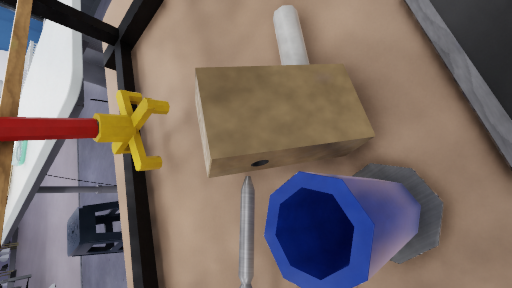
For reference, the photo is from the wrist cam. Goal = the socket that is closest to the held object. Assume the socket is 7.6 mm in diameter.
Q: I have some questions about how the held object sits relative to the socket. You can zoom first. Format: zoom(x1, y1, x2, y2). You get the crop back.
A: zoom(200, 140, 300, 240)
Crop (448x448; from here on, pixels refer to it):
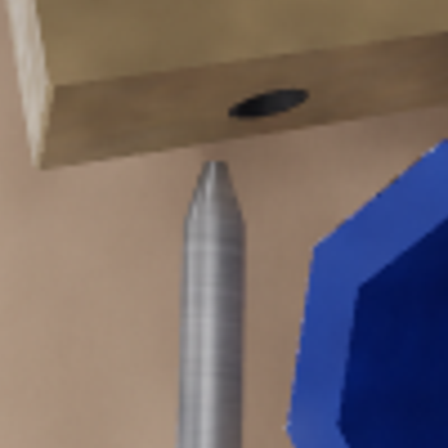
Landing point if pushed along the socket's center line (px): [209, 137]
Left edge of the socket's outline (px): [234, 112]
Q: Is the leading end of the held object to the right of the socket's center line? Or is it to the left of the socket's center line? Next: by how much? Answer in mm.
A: Left, 7.3 mm
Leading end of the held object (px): [215, 162]
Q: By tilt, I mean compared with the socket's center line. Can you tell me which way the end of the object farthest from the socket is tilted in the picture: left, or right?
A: Left
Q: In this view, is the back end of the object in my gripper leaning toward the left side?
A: Yes
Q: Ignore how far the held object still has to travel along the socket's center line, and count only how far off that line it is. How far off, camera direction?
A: 7.3 mm too far from the camera.
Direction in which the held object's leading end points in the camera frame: [0.01, -0.95, 0.32]
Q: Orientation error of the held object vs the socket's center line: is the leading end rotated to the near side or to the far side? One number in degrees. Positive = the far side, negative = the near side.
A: -2
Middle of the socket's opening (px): [268, 104]
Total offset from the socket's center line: 10.3 mm
